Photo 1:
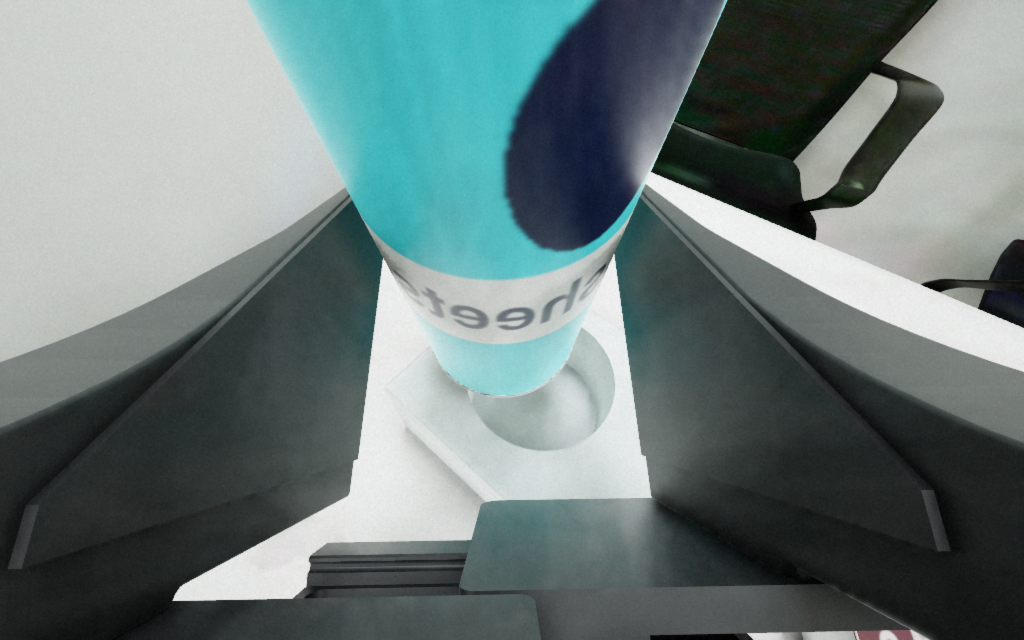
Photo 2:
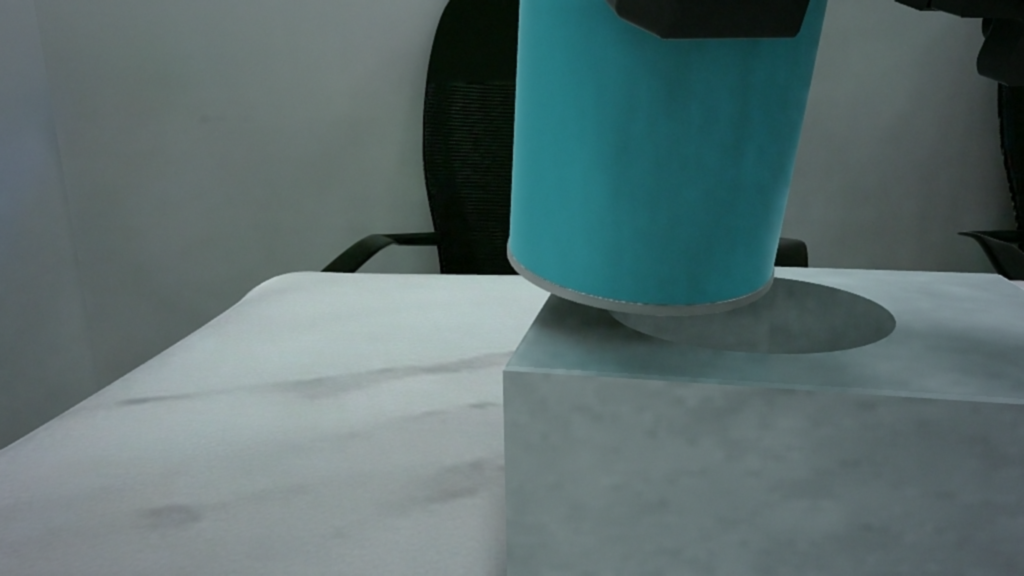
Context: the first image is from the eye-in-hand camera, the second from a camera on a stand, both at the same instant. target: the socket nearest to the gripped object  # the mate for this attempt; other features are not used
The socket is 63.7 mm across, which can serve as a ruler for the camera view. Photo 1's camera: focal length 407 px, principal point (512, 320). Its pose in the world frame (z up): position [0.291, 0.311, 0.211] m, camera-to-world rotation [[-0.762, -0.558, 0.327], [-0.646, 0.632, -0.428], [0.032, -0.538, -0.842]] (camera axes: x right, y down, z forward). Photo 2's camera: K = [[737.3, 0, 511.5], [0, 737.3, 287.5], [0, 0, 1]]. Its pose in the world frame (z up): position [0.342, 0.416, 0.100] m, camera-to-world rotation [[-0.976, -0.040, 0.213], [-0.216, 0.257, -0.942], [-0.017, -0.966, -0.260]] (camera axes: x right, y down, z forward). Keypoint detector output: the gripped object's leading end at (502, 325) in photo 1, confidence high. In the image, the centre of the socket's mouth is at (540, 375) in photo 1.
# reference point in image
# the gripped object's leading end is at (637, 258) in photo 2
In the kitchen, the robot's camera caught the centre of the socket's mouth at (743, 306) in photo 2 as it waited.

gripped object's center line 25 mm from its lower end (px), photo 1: (501, 300)
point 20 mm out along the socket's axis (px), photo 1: (545, 354)
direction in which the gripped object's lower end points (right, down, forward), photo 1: [-0.01, 0.39, 0.92]
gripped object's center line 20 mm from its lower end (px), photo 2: (646, 177)
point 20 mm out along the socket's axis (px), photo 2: (749, 222)
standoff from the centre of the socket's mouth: 10 mm
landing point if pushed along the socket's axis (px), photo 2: (635, 298)
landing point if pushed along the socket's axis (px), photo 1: (502, 337)

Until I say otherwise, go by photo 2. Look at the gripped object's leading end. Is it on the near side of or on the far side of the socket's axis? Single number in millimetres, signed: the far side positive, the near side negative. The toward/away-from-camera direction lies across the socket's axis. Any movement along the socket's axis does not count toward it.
3

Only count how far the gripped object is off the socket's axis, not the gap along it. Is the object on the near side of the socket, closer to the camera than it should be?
No

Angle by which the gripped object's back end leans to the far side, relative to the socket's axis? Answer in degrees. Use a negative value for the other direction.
-8

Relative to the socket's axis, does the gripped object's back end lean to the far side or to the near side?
near side

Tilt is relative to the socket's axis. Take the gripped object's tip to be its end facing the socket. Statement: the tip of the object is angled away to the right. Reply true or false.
false
